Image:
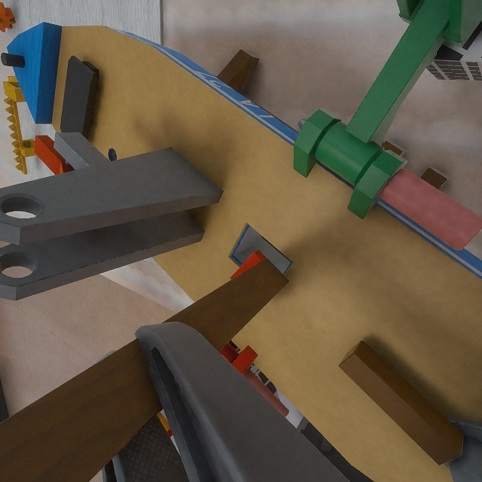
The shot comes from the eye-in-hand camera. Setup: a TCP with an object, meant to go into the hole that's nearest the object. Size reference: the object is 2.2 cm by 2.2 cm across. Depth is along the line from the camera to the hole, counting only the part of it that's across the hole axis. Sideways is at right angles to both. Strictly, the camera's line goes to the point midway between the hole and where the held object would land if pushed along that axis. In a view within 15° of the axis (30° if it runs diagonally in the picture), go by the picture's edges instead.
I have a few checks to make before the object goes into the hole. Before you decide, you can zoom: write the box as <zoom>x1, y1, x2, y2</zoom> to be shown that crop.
<zoom>130, 200, 330, 400</zoom>
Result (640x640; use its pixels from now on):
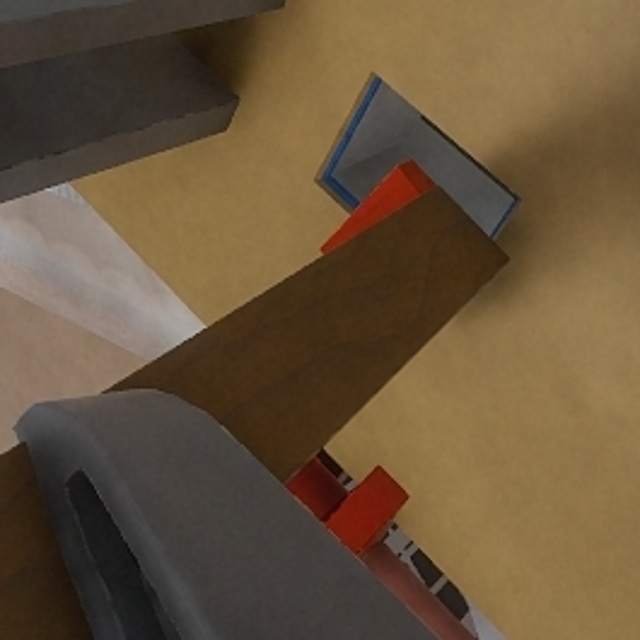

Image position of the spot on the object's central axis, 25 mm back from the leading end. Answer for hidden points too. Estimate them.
(357, 295)

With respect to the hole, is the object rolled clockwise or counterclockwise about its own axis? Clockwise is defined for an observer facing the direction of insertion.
Clockwise

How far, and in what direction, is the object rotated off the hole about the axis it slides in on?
8 degrees clockwise

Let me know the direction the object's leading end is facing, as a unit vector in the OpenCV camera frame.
[0.39, -0.16, 0.91]

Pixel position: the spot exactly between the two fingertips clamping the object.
(16, 516)

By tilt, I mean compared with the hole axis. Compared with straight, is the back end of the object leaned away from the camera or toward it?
Toward the camera

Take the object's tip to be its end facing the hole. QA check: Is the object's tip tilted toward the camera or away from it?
The tip is tilted 15° away from the camera.

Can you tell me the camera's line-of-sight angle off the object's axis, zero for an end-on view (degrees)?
25

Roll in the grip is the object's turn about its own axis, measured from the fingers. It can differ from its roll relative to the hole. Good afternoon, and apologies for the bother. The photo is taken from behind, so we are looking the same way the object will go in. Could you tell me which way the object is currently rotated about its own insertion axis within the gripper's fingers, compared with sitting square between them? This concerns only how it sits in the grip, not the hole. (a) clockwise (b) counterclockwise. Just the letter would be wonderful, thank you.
a

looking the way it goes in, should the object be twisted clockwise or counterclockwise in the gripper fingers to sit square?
counterclockwise

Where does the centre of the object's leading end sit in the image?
(418, 249)

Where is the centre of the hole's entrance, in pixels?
(410, 189)

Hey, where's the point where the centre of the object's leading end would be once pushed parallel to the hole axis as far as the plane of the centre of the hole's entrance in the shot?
(432, 240)

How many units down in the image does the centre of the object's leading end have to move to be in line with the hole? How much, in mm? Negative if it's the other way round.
-8.9

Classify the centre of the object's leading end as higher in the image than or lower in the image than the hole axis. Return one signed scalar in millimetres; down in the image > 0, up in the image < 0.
8.9
